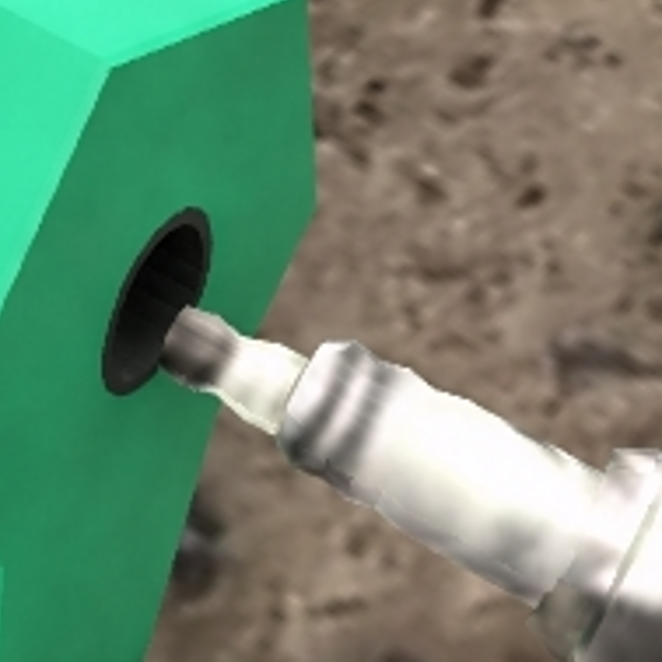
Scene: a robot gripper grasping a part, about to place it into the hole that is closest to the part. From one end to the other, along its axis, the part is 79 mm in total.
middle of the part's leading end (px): (174, 337)
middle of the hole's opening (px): (158, 303)
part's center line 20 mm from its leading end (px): (404, 453)
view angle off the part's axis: 78 deg
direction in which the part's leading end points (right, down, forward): [-0.89, -0.45, -0.03]
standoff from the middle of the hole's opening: 2.7 mm
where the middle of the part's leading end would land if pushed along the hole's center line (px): (144, 321)

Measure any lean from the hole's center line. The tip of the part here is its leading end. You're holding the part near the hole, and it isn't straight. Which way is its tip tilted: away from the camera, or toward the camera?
toward

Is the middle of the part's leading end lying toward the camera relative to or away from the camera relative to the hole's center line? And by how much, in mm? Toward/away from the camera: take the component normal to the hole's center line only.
0.7 mm toward
